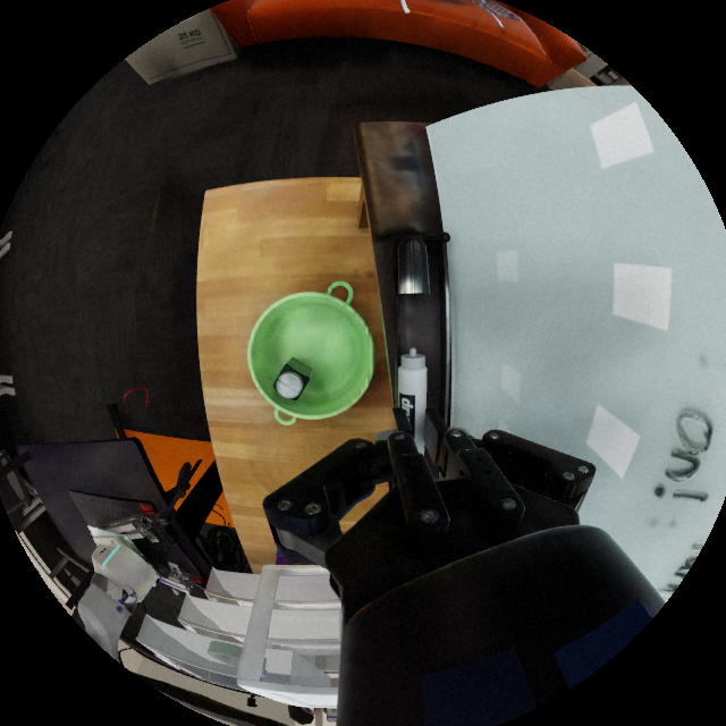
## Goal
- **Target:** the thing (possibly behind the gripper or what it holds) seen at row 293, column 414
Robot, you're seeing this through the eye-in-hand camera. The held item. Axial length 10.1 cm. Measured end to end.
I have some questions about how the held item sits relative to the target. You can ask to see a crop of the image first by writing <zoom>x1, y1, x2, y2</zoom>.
<zoom>330, 270, 500, 440</zoom>
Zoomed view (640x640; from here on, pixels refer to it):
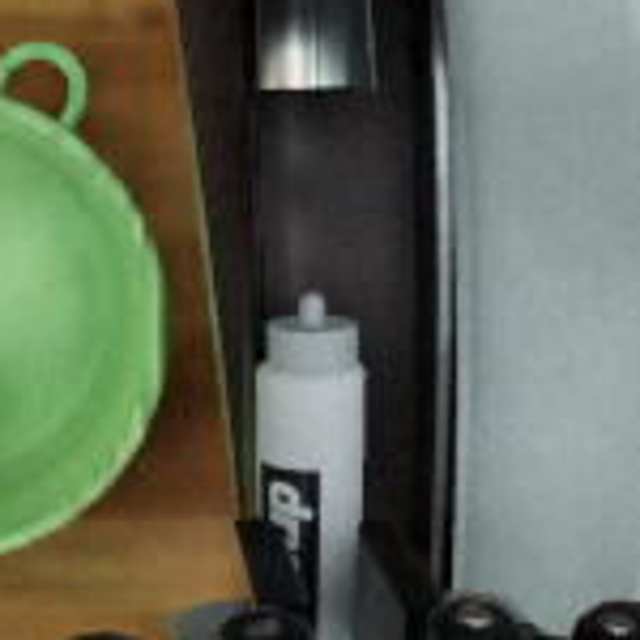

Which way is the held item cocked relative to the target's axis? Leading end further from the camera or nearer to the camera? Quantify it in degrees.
0°

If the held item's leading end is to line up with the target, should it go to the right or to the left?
Right

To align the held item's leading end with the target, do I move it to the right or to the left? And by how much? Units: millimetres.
Right, 2 mm
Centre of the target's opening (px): [316, 89]
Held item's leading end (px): [311, 292]
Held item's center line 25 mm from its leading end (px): [312, 443]
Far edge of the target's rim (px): [316, 92]
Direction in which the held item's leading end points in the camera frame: [-0.05, -0.98, -0.21]
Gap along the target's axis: 32 mm
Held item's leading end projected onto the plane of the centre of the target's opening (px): [306, 89]
